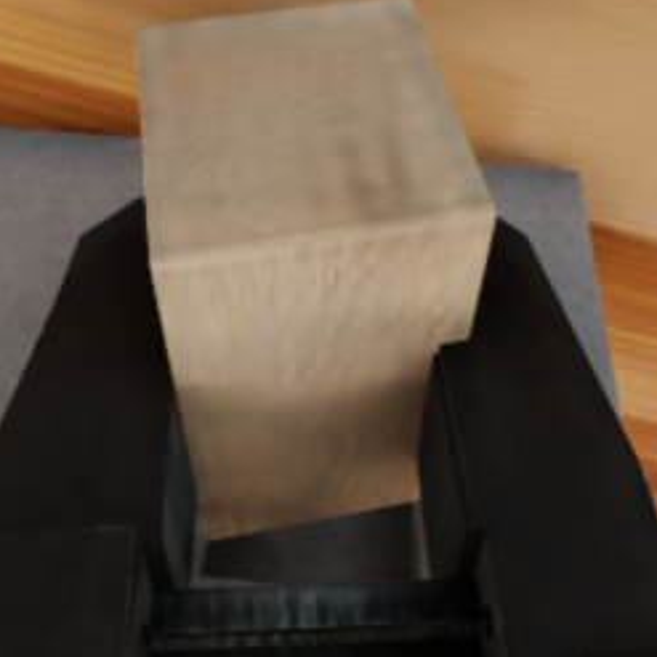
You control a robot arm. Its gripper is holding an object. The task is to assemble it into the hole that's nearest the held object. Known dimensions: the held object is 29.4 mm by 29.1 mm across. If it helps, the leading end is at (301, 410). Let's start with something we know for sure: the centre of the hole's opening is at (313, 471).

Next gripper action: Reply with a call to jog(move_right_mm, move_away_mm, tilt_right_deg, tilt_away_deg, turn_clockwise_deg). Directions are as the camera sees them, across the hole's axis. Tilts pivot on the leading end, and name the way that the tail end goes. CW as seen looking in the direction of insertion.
jog(1.8, -2.1, 0, 5, 16)
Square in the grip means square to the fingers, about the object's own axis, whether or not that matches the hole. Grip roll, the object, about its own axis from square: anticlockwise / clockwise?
Anticlockwise
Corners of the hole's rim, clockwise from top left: (226, 366), (420, 383), (419, 599), (186, 574)
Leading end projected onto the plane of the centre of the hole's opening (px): (301, 457)
